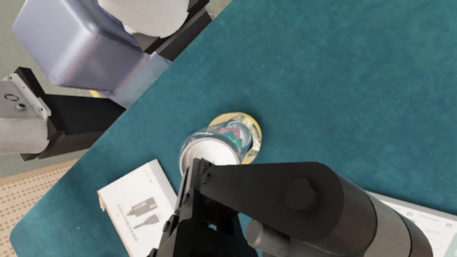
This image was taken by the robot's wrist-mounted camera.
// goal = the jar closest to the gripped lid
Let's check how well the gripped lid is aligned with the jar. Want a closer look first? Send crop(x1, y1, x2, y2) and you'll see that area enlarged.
crop(150, 80, 270, 200)
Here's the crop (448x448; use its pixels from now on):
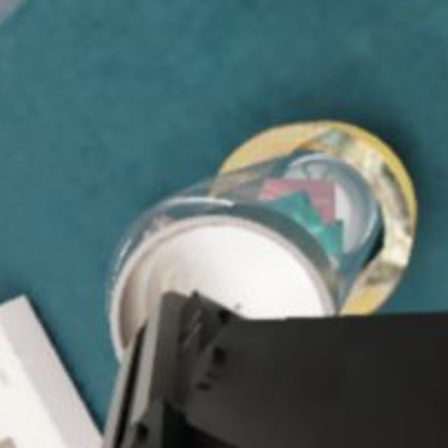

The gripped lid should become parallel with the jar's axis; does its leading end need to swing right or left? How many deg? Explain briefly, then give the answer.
Leading end at [245, 297]
10 mm back along its center line: [234, 311]
If it were straight, that would be at [232, 309]
The difference has a component of 2.3 px right
At about 4.09 px/mm, that's 2.3 / 4.09 = 0.6 mm
Its rear end leans asin(0.6 / 10) = 3° that way, so its leading end points left
Answer: right, 3°

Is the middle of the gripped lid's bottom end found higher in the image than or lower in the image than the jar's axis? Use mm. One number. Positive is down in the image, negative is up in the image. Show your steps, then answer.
Leading end at [245, 297], jar at [206, 305]
Gap along the axis ≈ 10.0 mm
Pushed straight in, it lands at [256, 286]
Its miss has a component of 22.8 px up in the image
Scale that way ≈ 3.62 px/mm
Offset = 22.8 / 3.62 = 6.3 mm
Answer: -6.3

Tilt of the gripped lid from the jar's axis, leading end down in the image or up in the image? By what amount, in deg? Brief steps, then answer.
Leading end at [245, 297]
10 mm back along its center line: [234, 311]
If it were straight, that would be at [232, 309]
The difference has a component of 1.6 px down in the image
At about 4.15 px/mm, that's 1.6 / 4.15 = 0.4 mm
Its rear end leans asin(0.4 / 10) = 2° that way, so its leading end points up in the image
Answer: up, 2°

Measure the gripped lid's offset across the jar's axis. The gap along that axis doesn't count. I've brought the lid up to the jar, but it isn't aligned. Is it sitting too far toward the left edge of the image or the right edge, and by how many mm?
The right edge, 14.2 mm

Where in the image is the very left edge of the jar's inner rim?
[114, 298]

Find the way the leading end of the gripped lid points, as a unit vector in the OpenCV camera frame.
[0.17, -0.15, 0.97]
